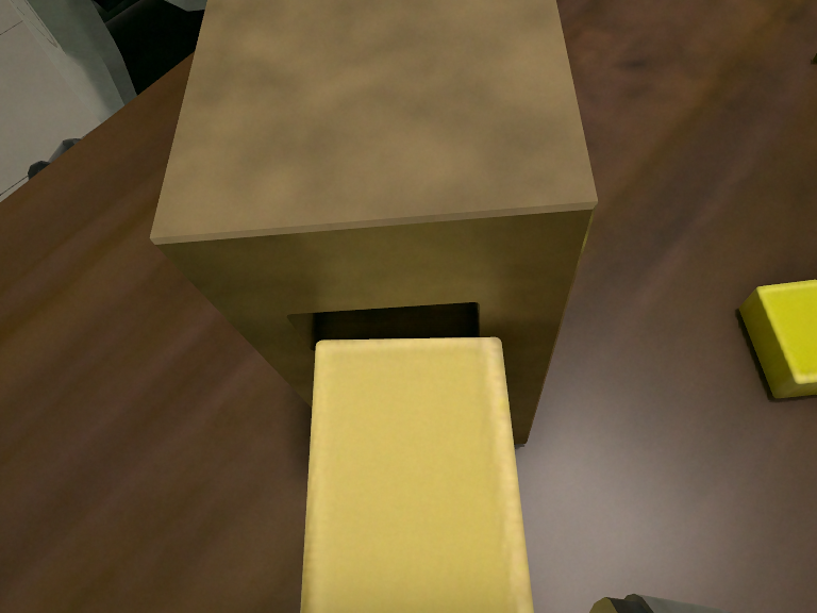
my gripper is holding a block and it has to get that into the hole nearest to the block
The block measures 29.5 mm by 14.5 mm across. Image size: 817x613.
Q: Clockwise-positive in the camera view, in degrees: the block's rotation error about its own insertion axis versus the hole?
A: 8°

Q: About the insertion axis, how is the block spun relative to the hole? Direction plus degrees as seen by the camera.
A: CW 8°

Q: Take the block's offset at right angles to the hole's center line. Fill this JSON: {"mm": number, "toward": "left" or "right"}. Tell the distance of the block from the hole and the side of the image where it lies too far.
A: {"mm": 3.4, "toward": "right"}

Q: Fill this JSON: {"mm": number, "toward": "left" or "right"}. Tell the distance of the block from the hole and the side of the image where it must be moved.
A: {"mm": 3.4, "toward": "left"}

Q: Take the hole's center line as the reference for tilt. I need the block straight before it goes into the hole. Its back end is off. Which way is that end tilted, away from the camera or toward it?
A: Toward the camera.

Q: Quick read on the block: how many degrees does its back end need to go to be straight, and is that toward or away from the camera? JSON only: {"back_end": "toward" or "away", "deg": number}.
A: {"back_end": "away", "deg": 2}

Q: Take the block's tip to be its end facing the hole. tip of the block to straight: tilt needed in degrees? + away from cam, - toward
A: -2°

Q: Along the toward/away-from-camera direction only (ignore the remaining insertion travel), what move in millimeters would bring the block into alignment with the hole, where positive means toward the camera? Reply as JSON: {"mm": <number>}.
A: {"mm": 3.9}

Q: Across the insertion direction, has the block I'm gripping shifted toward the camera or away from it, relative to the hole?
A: It has shifted away from the camera.
